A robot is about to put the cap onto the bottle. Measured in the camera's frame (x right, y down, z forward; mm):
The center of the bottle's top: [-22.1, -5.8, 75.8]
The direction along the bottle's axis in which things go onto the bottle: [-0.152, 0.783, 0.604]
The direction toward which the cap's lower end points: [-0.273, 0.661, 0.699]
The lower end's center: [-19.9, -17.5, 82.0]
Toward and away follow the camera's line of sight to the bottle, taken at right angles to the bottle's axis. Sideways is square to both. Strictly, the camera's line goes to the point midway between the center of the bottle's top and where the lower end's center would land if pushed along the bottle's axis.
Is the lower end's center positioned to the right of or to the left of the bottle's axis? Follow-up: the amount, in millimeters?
Right, 3.8 mm
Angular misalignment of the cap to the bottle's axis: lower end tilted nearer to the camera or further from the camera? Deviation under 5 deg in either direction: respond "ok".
Further
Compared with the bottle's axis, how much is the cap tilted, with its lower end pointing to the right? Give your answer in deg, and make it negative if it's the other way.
-5.3
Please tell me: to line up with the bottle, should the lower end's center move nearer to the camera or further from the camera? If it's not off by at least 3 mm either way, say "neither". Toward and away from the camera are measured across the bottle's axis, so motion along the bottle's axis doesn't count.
Nearer
